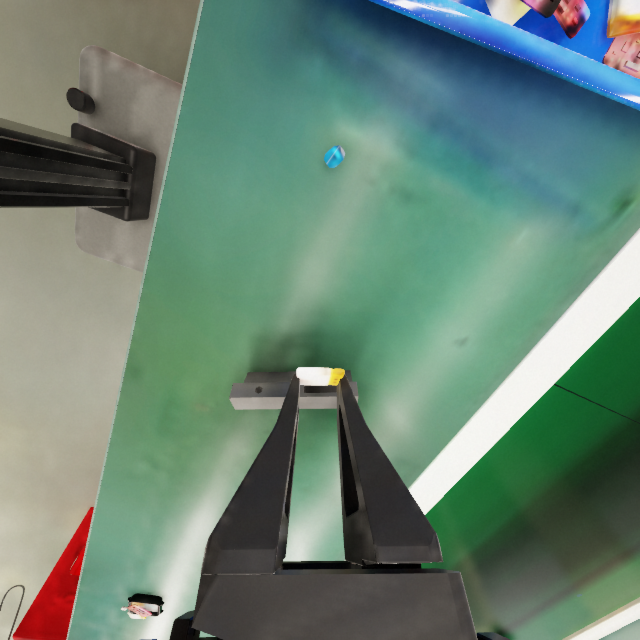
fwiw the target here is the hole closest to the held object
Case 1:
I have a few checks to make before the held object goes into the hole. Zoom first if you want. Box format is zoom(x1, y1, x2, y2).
zoom(270, 330, 390, 450)
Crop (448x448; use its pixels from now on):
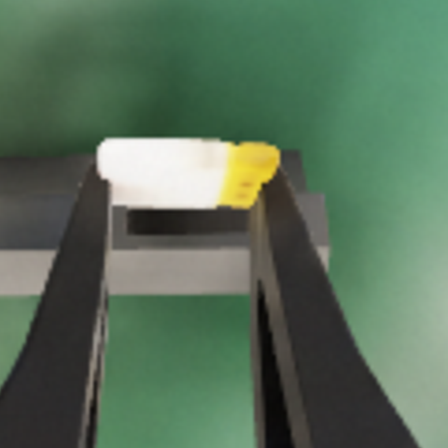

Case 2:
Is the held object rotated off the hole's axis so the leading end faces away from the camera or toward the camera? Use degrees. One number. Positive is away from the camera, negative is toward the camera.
+15.1

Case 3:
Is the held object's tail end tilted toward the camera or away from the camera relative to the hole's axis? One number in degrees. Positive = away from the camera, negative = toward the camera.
-15.1

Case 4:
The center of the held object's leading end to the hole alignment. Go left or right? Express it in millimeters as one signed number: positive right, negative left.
+2

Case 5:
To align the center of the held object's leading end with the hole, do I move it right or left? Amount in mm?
right, 2 mm

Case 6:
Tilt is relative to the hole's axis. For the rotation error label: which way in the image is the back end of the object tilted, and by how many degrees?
Right, 3.7°

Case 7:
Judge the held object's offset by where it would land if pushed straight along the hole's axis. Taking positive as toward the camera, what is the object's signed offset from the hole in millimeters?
+14 mm

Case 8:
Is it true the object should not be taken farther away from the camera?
No
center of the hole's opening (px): x=192, y=221
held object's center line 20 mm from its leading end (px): x=189, y=154
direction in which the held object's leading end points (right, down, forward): [-0.05, 0.49, 0.87]
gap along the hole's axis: 31 mm
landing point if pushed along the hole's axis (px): x=185, y=295
